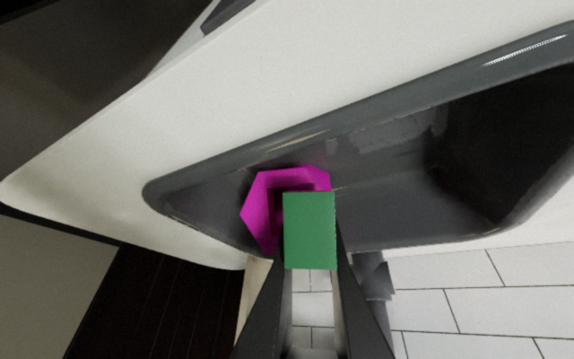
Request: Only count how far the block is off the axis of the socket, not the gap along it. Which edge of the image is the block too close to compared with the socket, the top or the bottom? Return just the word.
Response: bottom
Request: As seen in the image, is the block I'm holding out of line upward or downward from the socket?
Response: downward
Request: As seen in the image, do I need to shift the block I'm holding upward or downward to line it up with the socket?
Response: upward
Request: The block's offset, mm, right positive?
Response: 22 mm
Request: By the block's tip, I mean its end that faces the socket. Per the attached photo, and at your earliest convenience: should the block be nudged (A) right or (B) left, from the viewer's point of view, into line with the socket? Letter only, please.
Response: B
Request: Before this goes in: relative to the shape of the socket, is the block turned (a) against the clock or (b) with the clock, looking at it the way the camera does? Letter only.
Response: b
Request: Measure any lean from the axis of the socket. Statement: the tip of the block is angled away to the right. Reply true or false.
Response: false
